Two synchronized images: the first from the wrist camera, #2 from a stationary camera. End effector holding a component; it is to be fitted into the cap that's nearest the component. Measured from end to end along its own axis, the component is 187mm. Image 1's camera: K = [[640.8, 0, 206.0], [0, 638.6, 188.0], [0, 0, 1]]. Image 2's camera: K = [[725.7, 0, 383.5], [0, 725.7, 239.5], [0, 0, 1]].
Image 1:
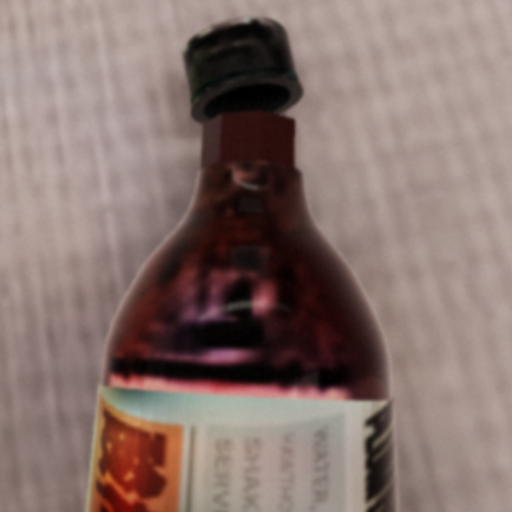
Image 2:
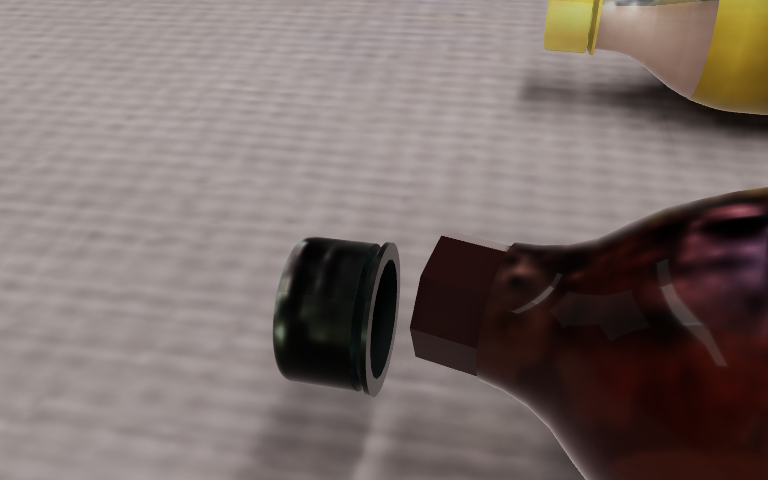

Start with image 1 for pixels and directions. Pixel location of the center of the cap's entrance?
(247, 103)
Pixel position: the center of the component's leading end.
(252, 128)
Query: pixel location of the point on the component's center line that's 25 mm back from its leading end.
(249, 229)
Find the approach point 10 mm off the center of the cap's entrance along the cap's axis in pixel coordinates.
(254, 139)
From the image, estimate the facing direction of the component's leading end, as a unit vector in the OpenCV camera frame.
[0.05, -0.96, 0.27]
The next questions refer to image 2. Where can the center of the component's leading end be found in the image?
(436, 293)
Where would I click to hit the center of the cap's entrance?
(384, 318)
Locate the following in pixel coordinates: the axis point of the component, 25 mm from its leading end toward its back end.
(573, 331)
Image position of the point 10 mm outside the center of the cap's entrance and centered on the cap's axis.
(435, 325)
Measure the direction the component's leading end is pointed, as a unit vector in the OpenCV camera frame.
[-0.90, -0.23, 0.37]
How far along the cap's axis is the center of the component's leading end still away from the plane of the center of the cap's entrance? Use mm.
10.1 mm
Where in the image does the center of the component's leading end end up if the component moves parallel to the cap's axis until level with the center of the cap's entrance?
(381, 286)
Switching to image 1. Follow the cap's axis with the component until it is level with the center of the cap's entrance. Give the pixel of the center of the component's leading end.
(244, 90)
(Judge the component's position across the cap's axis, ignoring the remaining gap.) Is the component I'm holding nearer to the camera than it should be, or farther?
It's nearer than it should be.
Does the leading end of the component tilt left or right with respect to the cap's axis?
right
